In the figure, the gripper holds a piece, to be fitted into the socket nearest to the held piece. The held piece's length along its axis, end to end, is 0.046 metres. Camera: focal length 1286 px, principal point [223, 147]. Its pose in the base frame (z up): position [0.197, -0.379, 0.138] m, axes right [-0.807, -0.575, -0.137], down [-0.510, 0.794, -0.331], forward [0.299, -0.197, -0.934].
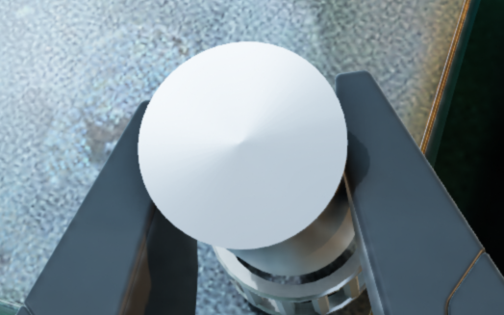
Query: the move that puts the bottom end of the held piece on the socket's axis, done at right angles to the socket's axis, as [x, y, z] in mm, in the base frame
[0.2, -0.2, 0.0]
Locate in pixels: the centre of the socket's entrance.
[293, 214]
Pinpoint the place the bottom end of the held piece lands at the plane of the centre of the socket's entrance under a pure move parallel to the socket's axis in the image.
[293, 216]
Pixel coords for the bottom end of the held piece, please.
[289, 203]
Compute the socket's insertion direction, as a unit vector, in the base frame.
[0.00, 0.00, -1.00]
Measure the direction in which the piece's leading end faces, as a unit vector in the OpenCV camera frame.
[0.16, 0.18, 0.97]
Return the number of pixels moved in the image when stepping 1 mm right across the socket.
7.1
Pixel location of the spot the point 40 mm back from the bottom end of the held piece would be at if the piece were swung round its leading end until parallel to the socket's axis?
[256, 95]
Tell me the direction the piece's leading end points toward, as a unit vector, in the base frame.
[0.07, -0.14, -0.99]
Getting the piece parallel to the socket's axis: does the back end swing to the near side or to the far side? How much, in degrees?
far side, 8 degrees
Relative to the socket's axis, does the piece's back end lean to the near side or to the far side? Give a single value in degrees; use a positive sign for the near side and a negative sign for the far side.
8
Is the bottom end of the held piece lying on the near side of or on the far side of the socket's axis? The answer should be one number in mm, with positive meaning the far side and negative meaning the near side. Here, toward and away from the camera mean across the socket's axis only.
-0.3
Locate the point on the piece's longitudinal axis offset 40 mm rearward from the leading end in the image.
[249, 153]
